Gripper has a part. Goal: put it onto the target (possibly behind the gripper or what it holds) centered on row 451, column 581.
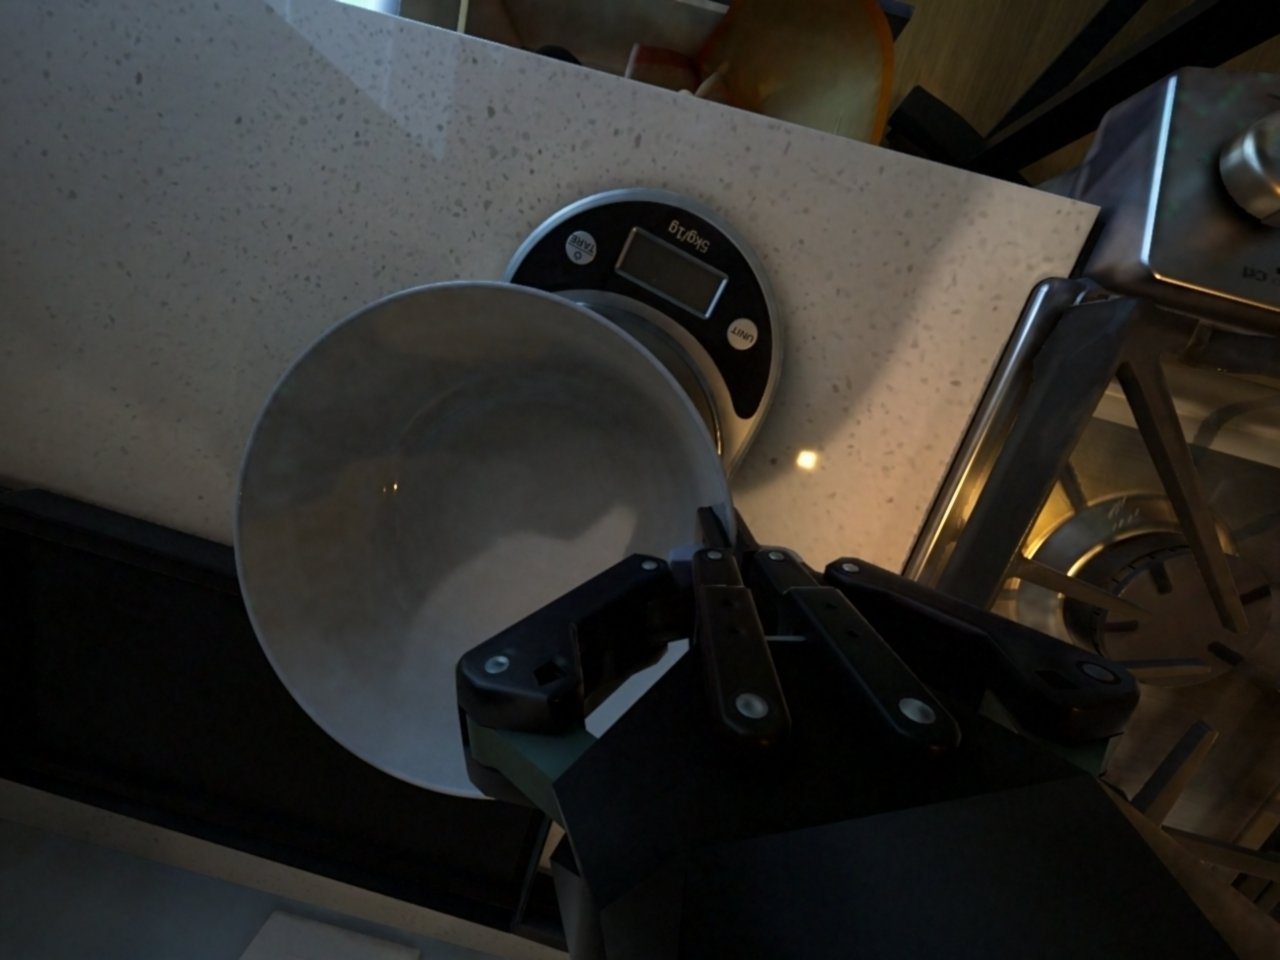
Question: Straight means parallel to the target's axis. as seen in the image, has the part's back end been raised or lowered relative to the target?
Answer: it's been raised.
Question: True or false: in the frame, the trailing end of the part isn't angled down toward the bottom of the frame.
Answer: True
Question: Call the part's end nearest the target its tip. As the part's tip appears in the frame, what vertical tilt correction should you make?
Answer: Tip tilted up
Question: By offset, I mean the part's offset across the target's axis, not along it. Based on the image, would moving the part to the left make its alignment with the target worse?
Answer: Yes
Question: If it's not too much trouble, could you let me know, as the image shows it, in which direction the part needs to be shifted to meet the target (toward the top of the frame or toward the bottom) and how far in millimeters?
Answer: Toward the top of the frame, 30 mm
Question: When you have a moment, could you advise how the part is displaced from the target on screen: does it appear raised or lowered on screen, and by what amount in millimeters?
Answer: Lowered, 30 mm
